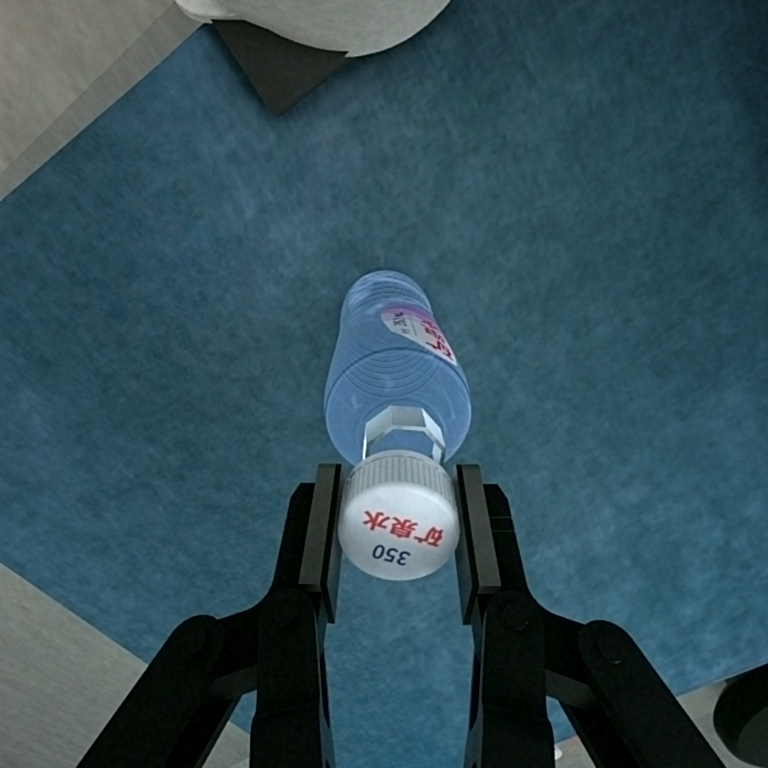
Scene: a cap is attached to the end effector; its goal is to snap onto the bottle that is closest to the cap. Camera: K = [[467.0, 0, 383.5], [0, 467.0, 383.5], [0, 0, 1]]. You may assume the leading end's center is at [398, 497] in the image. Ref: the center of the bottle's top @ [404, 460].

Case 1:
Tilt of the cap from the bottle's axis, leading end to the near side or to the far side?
Far side
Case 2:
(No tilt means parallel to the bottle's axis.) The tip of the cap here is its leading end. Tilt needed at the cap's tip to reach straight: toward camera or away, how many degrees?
Toward, 2°
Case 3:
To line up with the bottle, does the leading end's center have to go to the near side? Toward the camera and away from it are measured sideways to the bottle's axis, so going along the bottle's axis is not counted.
Yes
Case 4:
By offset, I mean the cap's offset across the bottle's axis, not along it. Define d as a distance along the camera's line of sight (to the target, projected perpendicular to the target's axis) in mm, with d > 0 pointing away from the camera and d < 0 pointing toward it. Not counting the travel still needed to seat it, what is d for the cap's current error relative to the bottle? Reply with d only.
3.1
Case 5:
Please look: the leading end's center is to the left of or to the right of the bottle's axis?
Left
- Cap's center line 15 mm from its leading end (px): [398, 531]
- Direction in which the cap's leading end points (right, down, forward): [0.02, -0.39, 0.92]
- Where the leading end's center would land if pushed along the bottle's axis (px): [395, 469]
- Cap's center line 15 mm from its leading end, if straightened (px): [401, 532]
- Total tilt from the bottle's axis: 3°
